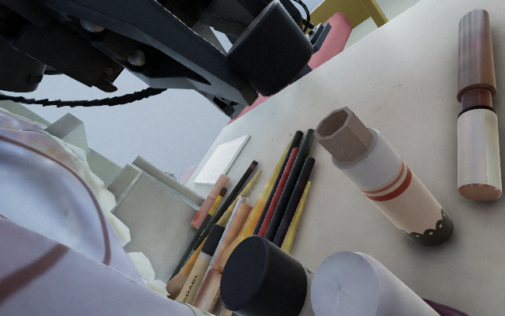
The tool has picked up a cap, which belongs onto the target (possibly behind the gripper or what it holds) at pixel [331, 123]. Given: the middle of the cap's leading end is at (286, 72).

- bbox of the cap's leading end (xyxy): [262, 46, 314, 98]
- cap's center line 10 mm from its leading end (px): (264, 46)
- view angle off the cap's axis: 73.3 degrees
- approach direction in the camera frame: [0.73, 0.59, 0.35]
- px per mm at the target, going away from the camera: 1.4
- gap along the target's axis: 0.0237 m

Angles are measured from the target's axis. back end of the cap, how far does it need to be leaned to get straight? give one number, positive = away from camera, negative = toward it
+4.3°

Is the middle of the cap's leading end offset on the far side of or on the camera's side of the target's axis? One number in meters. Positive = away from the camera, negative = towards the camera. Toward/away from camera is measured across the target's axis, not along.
-0.0014

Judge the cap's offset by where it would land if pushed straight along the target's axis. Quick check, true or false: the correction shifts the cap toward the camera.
False
